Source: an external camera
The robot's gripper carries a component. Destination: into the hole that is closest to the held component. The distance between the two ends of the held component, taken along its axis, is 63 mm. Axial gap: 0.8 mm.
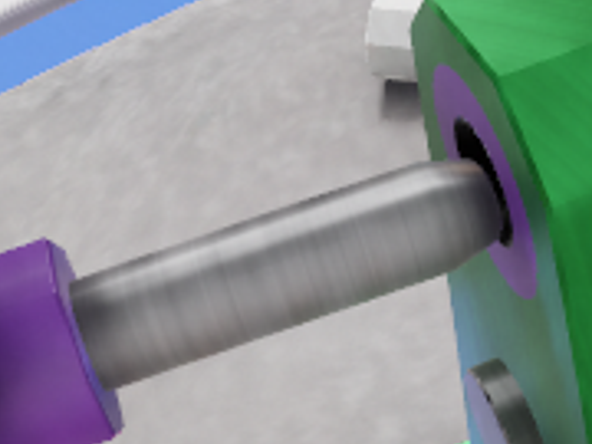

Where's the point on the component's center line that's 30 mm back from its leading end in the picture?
(75, 341)

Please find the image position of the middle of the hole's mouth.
(484, 181)

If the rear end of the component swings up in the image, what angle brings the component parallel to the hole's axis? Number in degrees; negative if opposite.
-4

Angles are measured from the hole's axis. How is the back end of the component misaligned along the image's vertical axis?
Tilted up

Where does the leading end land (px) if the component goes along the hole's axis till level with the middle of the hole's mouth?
(497, 194)

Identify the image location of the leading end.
(486, 199)

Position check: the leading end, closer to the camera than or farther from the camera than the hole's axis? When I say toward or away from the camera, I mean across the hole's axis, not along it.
Closer

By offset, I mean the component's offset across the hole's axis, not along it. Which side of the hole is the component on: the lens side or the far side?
the lens side

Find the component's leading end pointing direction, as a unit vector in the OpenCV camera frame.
[0.94, -0.33, 0.05]
